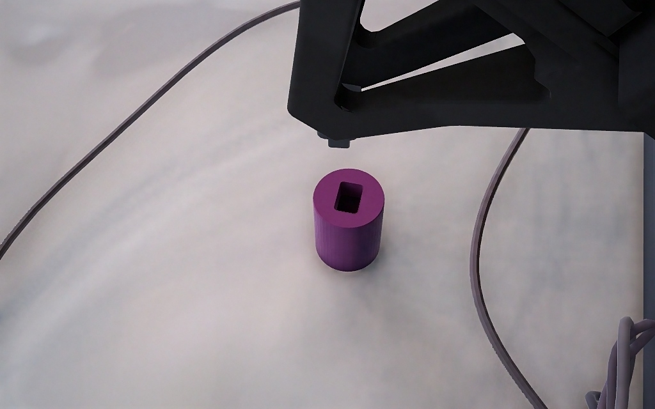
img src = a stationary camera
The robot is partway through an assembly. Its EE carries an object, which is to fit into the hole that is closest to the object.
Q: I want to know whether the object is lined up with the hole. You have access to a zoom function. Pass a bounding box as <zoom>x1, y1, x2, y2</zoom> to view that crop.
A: <zoom>250, 100, 390, 240</zoom>
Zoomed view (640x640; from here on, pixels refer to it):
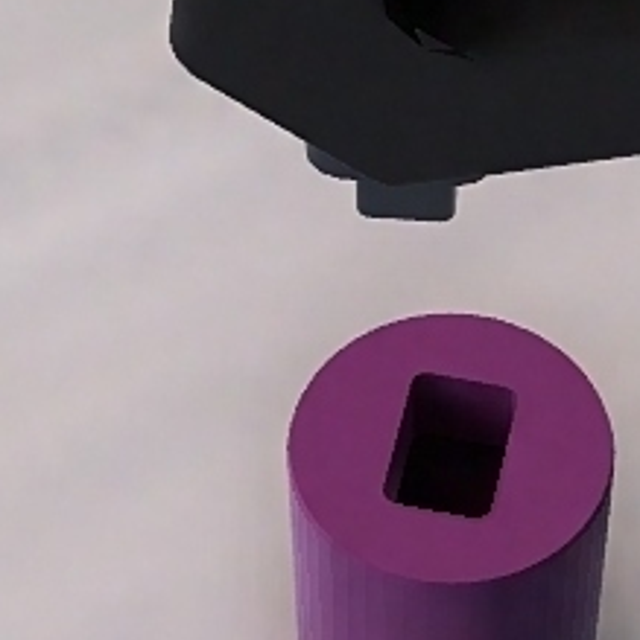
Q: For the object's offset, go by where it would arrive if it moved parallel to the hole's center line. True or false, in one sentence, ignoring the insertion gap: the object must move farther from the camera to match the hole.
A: False, it must not move farther from the camera.
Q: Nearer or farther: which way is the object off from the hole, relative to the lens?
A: Farther
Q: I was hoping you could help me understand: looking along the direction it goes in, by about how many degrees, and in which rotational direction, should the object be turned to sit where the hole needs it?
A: 7° clockwise
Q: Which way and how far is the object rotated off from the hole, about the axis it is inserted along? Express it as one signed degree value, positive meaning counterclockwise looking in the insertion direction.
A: +7°
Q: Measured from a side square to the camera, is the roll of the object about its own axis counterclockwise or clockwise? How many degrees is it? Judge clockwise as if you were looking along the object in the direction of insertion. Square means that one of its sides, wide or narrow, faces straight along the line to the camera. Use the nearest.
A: 6° clockwise
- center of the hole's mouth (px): [450, 444]
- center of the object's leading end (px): [411, 159]
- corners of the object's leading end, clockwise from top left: [369, 96], [467, 102], [454, 223], [354, 216]
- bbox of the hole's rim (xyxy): [379, 370, 520, 520]
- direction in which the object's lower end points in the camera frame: [0.02, 0.55, 0.84]
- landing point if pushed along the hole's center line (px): [410, 398]
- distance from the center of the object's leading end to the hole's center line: 4.2 mm
